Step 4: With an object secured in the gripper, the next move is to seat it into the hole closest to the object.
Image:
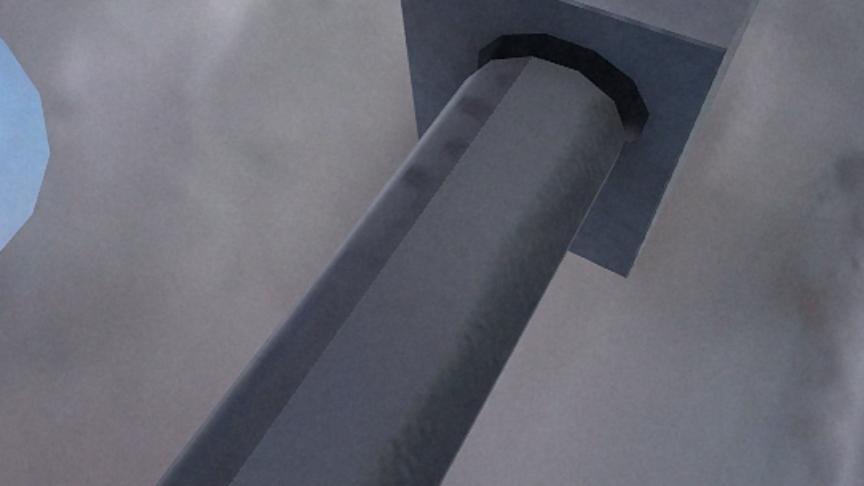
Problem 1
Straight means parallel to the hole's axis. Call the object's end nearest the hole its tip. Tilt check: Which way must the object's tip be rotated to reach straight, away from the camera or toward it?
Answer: The tip must be rotated 11° toward the camera.
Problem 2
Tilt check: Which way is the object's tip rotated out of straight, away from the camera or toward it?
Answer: The tip is rotated 11° away from the camera.
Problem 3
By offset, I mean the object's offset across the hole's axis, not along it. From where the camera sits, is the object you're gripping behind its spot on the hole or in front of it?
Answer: Behind
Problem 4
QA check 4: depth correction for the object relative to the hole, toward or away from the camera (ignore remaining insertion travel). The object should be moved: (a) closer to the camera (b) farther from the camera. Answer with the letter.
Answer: a
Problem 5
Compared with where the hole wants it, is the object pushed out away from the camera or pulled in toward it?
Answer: Pushed out
